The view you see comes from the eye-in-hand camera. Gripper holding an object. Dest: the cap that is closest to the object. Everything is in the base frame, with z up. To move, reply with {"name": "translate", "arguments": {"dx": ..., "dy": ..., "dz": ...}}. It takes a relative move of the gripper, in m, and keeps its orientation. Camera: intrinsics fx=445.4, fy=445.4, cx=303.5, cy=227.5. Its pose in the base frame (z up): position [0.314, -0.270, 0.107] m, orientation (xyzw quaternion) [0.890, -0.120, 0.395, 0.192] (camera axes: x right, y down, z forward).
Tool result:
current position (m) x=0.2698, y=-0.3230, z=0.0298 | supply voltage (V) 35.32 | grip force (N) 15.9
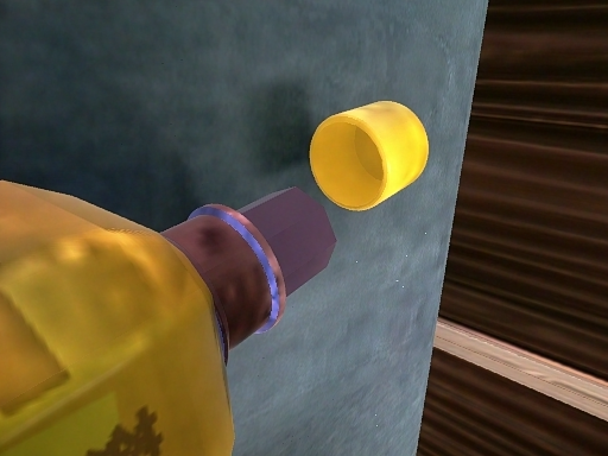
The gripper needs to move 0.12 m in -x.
{"name": "translate", "arguments": {"dx": -0.1200, "dy": 0.0000, "dz": 0.0000}}
